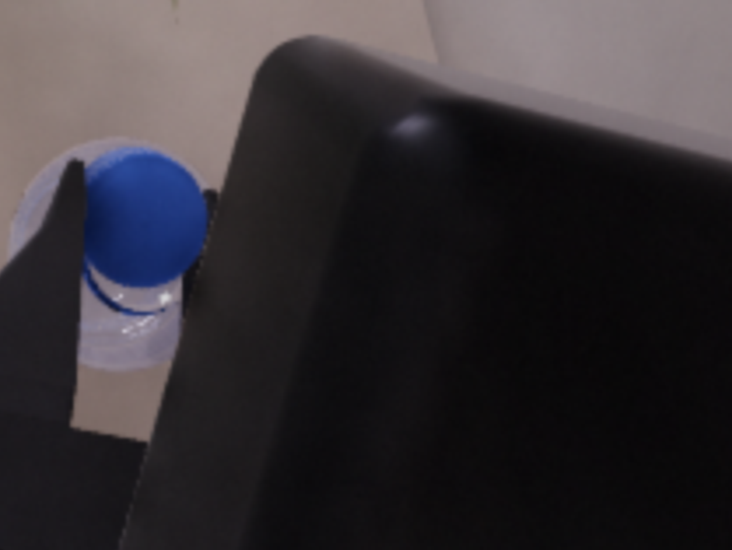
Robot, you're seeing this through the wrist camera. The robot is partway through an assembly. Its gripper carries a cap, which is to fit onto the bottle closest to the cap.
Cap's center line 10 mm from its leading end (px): [141, 218]
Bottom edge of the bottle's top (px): [146, 312]
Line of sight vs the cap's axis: 13°
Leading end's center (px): [132, 212]
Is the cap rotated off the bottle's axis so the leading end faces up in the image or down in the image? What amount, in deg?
Up, 9°
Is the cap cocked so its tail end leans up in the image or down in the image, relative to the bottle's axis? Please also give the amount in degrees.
Down, 9°
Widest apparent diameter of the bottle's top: 115 px
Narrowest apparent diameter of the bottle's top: 107 px
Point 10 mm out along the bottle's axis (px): [152, 253]
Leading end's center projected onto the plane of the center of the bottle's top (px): [129, 213]
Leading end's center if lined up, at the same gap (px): [150, 253]
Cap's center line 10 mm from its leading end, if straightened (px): [138, 211]
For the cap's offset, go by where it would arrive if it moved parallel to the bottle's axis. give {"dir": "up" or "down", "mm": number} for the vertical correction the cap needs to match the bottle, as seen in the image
{"dir": "down", "mm": 8.9}
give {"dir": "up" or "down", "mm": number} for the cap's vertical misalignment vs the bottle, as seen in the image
{"dir": "up", "mm": 8.9}
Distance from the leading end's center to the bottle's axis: 9.7 mm
